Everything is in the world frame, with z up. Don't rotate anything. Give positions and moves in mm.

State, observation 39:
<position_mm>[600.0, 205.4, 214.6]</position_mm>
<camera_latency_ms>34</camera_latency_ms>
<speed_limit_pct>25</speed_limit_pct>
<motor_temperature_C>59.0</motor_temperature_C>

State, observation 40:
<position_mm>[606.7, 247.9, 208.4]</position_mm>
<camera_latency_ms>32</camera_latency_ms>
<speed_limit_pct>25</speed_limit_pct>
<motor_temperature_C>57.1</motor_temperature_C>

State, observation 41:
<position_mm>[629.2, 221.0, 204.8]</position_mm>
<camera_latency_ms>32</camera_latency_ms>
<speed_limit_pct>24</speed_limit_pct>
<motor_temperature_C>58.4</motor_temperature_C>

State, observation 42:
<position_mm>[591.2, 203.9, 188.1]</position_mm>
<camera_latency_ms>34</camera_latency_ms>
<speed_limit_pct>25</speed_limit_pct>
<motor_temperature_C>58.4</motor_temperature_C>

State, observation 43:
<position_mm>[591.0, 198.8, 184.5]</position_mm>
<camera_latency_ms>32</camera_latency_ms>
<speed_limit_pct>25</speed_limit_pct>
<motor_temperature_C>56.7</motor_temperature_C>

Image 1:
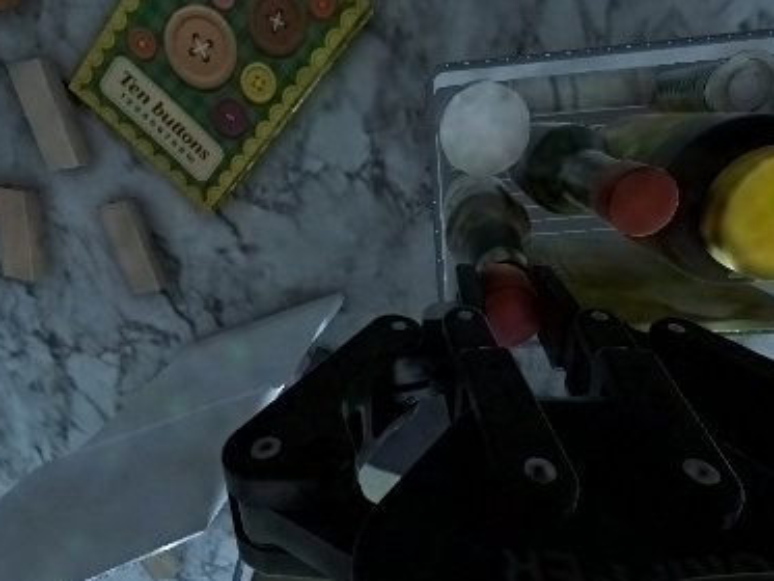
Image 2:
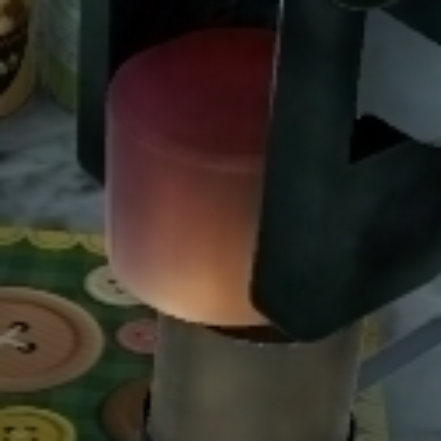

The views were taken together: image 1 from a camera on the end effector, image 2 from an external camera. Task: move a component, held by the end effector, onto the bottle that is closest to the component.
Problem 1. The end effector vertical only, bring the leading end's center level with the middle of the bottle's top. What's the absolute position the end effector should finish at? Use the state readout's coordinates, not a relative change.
[591.0, 198.8, 181.7]
